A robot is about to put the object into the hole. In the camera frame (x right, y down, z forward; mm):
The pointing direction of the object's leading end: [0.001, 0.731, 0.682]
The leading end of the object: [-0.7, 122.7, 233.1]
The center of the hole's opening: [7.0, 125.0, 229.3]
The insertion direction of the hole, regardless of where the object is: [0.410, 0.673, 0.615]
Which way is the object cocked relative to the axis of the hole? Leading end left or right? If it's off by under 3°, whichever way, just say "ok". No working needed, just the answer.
Left

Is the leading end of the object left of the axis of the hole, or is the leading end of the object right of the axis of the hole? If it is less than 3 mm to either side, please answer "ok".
Left

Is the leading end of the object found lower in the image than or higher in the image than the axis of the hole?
Higher
